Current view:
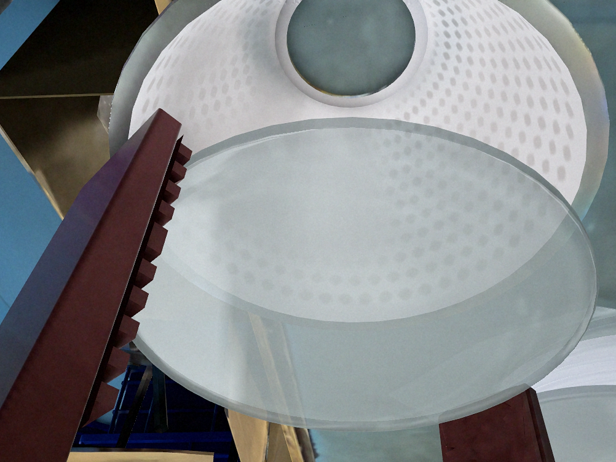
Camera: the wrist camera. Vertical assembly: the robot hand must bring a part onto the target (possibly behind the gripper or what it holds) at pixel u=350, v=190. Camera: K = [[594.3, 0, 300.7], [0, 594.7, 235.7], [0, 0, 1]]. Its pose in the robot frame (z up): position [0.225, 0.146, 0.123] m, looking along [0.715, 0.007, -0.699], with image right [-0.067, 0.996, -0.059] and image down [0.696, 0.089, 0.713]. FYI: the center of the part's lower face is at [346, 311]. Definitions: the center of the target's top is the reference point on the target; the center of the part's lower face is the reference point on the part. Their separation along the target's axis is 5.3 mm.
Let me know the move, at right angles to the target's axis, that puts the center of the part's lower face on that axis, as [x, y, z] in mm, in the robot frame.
[-24.7, -2.4, 0.0]
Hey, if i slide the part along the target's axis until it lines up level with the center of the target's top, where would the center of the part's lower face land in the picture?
[346, 289]
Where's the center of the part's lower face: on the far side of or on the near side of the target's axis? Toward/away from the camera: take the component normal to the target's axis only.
Far side
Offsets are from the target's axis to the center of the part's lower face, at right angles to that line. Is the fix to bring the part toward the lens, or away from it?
Toward the lens, 25 mm.
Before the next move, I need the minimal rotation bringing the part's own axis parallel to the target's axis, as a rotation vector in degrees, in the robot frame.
[0, 0, 0]
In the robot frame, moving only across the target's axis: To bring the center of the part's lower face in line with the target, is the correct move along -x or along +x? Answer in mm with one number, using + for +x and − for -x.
-25
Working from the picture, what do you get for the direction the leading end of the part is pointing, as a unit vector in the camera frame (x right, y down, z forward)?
[0.06, -0.71, 0.70]
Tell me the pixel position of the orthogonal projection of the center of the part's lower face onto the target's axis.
[350, 213]
